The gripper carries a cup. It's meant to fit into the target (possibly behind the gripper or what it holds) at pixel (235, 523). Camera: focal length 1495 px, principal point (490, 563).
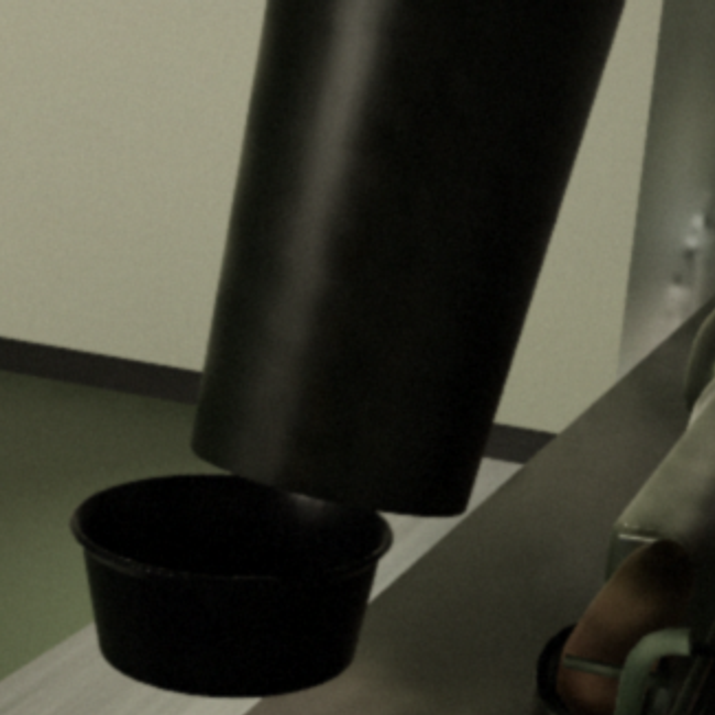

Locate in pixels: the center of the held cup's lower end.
(329, 478)
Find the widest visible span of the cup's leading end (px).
284
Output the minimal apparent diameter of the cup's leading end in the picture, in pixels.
44
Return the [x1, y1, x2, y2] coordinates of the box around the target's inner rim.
[78, 476, 385, 579]
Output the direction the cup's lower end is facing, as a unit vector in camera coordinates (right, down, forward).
[-0.24, 0.95, 0.18]
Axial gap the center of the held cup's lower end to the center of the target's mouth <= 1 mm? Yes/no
no
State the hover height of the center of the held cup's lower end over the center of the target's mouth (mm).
22.2
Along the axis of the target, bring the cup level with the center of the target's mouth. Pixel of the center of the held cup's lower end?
(324, 560)
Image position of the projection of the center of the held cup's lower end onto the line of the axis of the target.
(237, 444)
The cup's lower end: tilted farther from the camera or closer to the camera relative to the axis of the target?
closer
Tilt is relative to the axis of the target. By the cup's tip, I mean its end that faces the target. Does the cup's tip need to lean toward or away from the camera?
It needs to lean away from the camera.
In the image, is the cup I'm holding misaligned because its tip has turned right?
No
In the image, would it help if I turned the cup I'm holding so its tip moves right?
Yes
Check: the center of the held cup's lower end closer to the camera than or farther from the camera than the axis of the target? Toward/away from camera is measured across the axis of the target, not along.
closer
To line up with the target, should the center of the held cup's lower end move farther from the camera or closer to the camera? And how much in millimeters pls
25.0 mm farther
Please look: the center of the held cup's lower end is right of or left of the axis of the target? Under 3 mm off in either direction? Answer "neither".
right
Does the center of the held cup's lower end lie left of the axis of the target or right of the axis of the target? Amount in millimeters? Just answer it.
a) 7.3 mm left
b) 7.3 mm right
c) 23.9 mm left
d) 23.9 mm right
d
